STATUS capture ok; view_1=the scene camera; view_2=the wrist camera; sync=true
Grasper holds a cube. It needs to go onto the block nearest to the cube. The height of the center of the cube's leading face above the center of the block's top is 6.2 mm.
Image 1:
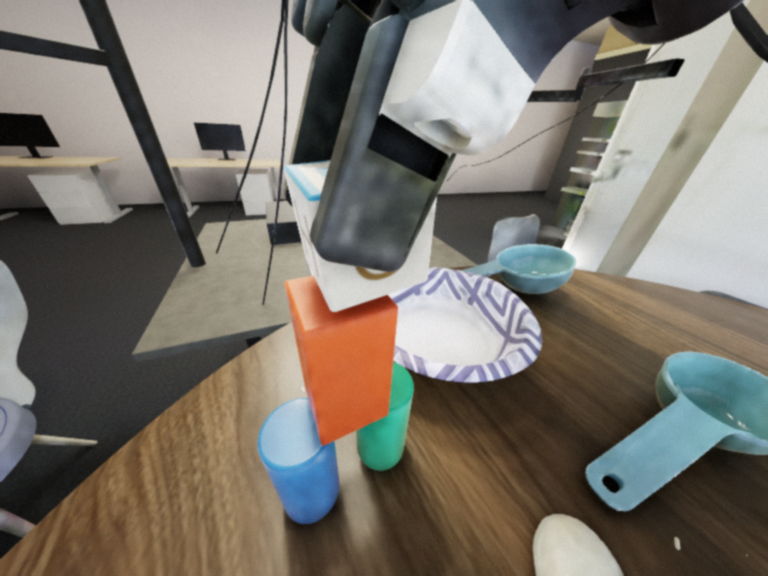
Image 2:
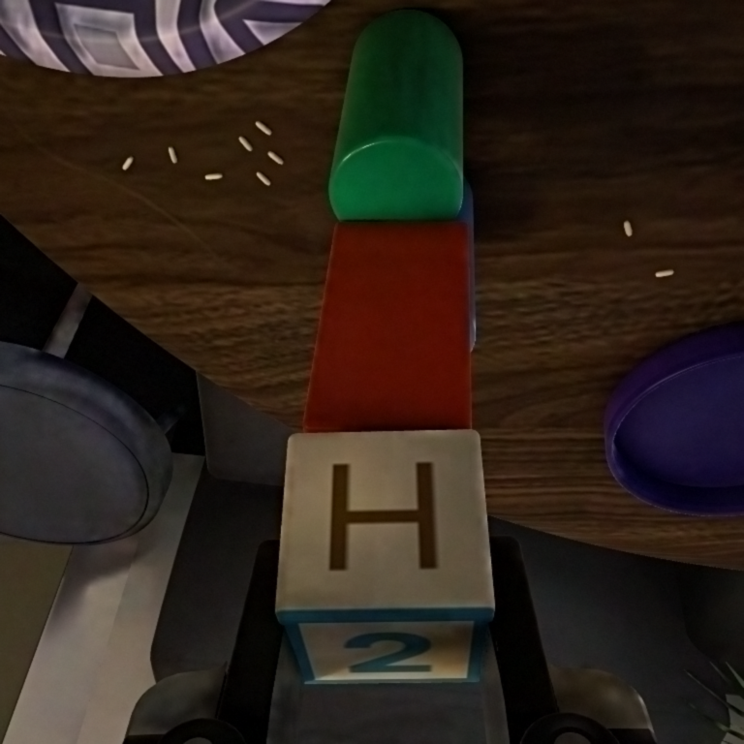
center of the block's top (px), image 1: [338, 292]
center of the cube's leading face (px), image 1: [363, 270]
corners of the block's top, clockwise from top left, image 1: [282, 279], [362, 264], [400, 306], [300, 334]
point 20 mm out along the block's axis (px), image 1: [334, 233]
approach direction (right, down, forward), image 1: [-0.04, 0.84, 0.54]
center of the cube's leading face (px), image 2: [386, 477]
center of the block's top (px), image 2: [389, 478]
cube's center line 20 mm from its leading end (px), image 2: [387, 586]
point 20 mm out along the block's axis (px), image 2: [382, 574]
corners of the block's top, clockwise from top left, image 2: [300, 425], [472, 428], [467, 525], [317, 520]
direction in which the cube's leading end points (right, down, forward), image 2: [0.00, -0.79, 0.61]
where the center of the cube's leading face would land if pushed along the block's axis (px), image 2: [388, 449]
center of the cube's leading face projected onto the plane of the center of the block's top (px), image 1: [363, 286]
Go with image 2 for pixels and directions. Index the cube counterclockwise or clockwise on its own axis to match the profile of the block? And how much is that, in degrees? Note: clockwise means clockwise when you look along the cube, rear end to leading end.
counterclockwise, 1°
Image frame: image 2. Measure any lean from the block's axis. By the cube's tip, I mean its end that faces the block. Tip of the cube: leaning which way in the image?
Left
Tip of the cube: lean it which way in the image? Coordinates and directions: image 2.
Right
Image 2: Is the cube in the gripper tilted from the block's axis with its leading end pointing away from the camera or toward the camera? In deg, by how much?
toward, 5°
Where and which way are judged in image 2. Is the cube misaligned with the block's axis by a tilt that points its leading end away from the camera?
no
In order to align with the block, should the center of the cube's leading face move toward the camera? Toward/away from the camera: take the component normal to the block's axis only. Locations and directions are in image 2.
no
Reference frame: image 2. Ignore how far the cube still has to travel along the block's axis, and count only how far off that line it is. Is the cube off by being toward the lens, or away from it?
Toward the lens, 9 mm.
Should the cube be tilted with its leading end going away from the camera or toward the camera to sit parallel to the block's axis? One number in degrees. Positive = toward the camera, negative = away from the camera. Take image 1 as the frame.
+5
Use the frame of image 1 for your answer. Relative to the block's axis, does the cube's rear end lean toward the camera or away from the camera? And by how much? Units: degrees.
toward, 5°
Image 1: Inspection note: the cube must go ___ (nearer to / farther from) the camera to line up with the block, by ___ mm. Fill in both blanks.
Nearer to, 3 mm
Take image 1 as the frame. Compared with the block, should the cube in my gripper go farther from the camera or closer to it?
It should go closer to the camera.
